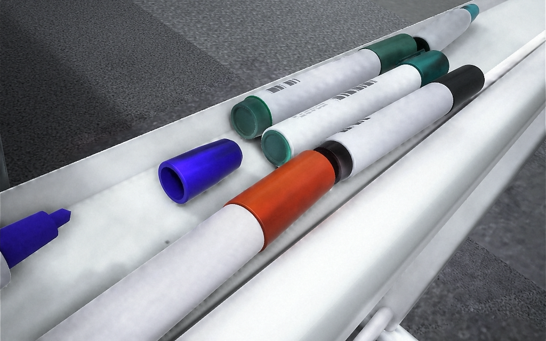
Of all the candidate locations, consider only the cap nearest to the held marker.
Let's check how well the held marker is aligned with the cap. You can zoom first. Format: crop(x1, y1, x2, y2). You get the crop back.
crop(0, 0, 290, 290)
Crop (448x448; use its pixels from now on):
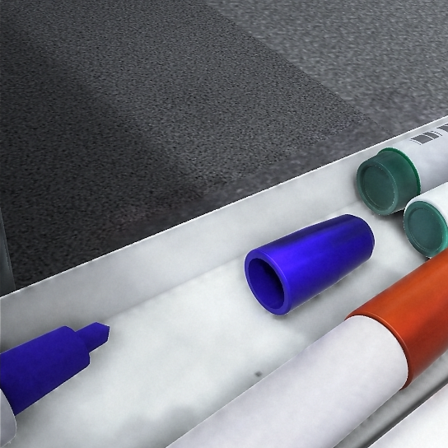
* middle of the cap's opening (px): (265, 283)
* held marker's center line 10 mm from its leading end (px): (58, 355)
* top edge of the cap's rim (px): (252, 258)
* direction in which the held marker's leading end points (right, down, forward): [0.53, -0.41, 0.74]
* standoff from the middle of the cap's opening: 33.3 mm
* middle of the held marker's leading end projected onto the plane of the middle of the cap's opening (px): (261, 254)
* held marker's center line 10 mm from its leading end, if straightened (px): (53, 353)
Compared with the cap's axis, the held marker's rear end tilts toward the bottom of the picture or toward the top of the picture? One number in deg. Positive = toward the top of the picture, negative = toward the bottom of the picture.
-4
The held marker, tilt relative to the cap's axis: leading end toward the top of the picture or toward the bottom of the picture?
up
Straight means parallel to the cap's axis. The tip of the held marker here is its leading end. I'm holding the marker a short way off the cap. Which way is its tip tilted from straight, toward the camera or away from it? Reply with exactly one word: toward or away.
away
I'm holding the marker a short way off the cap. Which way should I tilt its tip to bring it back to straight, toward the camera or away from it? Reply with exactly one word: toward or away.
toward
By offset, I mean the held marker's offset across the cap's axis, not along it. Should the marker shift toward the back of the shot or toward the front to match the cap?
Toward the back
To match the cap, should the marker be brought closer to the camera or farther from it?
Farther
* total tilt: 9 degrees
